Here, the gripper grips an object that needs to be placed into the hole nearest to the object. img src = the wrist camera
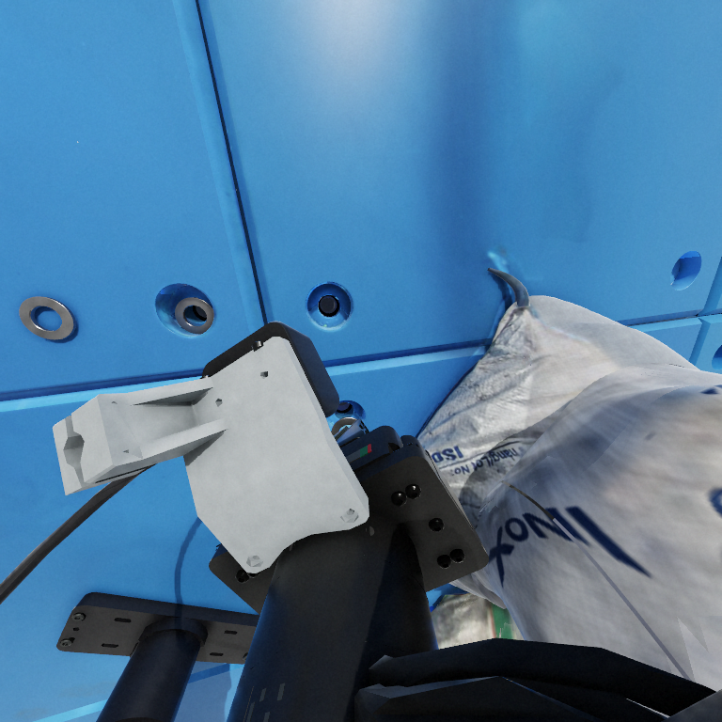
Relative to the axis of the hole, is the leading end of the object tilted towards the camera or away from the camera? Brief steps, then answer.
If it were straight, the object would be seen about 34° from end-on
It's seen about 25° from end-on
Its back end leans 34 - 25 = 9° towards the camera, so its leading end points away from the camera
=> away
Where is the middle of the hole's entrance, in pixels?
[345, 418]
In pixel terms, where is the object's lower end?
[348, 433]
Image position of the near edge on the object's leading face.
[345, 416]
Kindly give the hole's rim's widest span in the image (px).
41
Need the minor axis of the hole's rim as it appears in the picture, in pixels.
35
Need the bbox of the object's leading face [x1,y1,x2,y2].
[330, 416, 365, 449]
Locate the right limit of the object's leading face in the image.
[365, 429]
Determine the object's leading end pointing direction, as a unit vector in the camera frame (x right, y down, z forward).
[-0.09, -0.11, 0.99]
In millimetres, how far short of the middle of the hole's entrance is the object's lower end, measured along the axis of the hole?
27.3 mm
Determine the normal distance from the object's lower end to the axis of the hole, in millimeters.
1.7
